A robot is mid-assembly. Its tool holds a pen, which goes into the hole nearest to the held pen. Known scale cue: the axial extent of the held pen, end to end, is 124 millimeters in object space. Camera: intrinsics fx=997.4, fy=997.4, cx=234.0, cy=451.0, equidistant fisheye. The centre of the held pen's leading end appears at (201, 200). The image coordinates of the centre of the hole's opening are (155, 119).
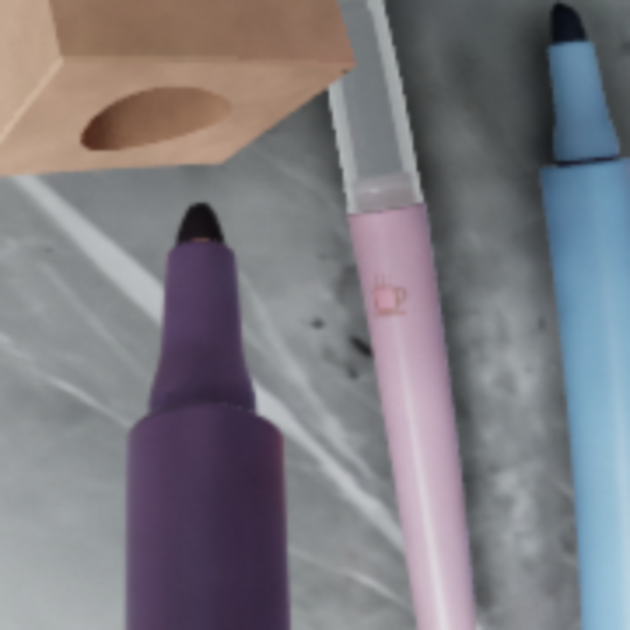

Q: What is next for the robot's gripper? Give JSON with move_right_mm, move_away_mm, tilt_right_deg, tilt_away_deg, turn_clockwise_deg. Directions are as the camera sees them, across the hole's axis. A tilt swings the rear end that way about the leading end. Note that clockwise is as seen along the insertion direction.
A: {"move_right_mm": -2.9, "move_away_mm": 2.8, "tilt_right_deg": 11, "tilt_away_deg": 18, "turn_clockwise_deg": 0}
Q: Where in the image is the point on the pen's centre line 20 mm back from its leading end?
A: (202, 371)
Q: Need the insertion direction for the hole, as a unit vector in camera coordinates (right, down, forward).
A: [-0.23, -0.97, 0.01]
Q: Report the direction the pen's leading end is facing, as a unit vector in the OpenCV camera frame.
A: [-0.02, -0.95, 0.32]
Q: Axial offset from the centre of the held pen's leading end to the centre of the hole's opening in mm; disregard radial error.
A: 11 mm
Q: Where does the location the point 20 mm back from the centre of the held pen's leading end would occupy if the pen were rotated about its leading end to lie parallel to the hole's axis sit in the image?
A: (244, 380)
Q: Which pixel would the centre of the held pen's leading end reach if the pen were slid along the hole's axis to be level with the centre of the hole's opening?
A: (178, 105)
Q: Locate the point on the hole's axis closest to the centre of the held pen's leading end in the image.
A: (176, 213)
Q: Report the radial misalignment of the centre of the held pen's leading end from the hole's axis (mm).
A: 4 mm
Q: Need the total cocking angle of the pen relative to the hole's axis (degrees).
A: 21°
